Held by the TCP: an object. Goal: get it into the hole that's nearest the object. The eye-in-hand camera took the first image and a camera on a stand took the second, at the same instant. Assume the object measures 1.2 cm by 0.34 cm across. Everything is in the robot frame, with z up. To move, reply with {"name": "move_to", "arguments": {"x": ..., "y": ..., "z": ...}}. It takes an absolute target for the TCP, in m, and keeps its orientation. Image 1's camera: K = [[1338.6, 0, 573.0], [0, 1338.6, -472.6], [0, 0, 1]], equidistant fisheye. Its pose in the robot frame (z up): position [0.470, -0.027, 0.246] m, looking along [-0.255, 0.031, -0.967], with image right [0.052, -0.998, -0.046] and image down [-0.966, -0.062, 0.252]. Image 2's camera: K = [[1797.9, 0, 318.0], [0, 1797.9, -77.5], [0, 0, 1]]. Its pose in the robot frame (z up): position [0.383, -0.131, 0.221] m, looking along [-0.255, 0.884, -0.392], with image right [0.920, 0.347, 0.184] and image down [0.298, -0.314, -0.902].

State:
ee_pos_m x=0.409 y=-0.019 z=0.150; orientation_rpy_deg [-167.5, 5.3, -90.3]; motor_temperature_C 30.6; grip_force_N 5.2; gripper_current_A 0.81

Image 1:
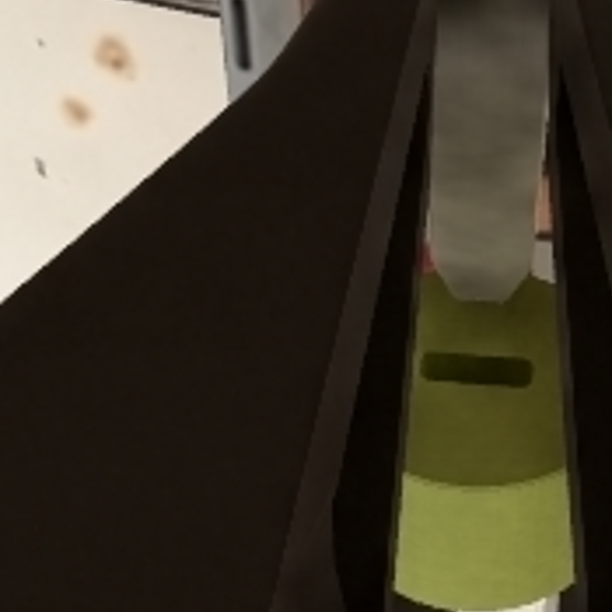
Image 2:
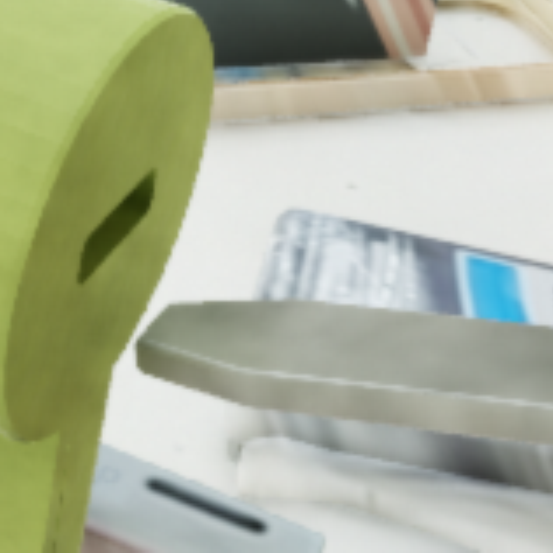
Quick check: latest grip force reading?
5.2 N
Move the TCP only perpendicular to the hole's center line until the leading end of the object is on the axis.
{"name": "move_to", "arguments": {"x": 0.409, "y": -0.020, "z": 0.160}}
